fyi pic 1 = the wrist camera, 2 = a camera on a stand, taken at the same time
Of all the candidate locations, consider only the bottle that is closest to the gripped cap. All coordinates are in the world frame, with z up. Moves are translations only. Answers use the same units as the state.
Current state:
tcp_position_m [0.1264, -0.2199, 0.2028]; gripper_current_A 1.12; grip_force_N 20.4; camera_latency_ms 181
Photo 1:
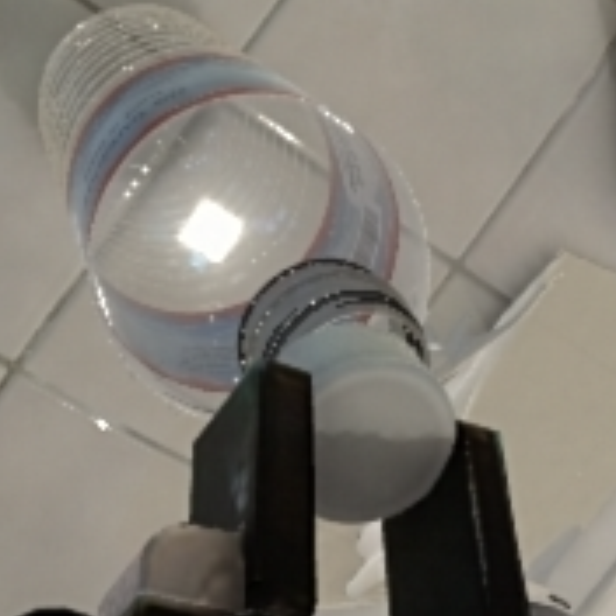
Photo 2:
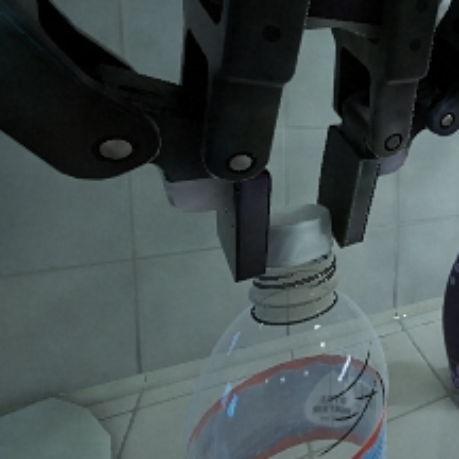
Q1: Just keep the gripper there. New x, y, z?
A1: [0.1264, -0.2199, 0.2028]
